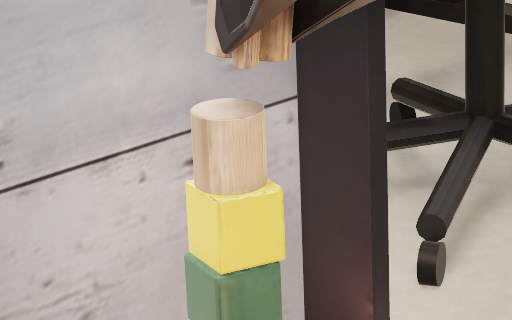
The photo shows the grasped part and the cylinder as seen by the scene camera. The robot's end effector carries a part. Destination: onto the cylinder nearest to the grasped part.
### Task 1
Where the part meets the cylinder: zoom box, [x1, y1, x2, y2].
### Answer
[130, 0, 330, 200]
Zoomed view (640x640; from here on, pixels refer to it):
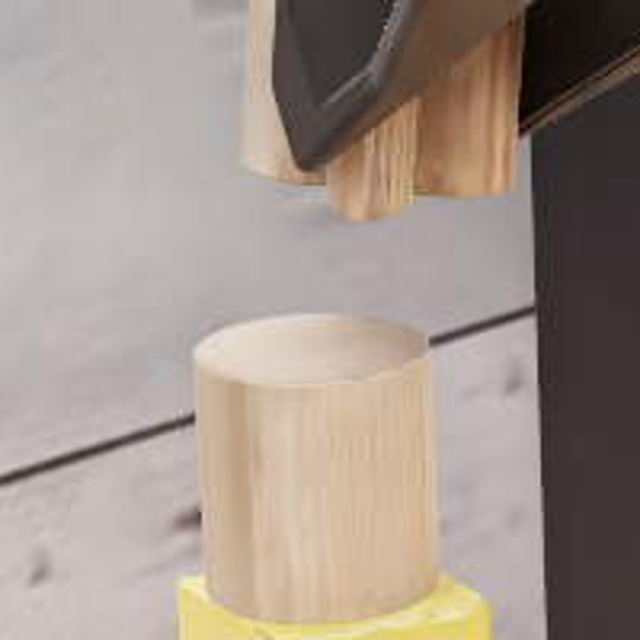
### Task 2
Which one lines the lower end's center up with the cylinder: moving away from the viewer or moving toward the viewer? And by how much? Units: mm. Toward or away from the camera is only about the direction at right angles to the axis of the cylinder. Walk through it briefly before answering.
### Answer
Lower end at (377, 179), cylinder at (311, 347)
Gap along the axis ≈ 19.3 mm
Pushed straight on, it lands at (383, 335)
Its miss has a component of 8.9 px away from the viewer
Scale that way ≈ 2.49 px/mm
Offset = 8.9 / 2.49 = 3.6 mm
=> 3.6 mm toward
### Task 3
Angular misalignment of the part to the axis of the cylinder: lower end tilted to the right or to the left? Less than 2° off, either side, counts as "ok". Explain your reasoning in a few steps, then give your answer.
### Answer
Lower end at (377, 179)
10 mm back along its center line: (381, 99)
If it were straight, that would be at (373, 98)
The difference has a component of 7.8 px to the right
At about 8.51 px/mm, that's 7.8 / 8.51 = 0.9 mm
Its rear end leans asin(0.9 / 10) = 5° that way, so its lower end points to the left
=> left
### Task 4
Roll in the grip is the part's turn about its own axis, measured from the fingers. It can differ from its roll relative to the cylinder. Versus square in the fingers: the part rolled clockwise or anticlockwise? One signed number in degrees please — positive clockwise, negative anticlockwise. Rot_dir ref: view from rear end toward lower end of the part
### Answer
-5
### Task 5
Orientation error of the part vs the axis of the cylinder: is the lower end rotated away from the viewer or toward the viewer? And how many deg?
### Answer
3° away
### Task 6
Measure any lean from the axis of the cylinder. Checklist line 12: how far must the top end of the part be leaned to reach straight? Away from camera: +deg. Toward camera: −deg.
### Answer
3°
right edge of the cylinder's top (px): (430, 342)
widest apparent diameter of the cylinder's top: 237 px
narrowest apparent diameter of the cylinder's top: 70 px
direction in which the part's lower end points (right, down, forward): [-0.05, 0.93, 0.37]
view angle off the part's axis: 72°
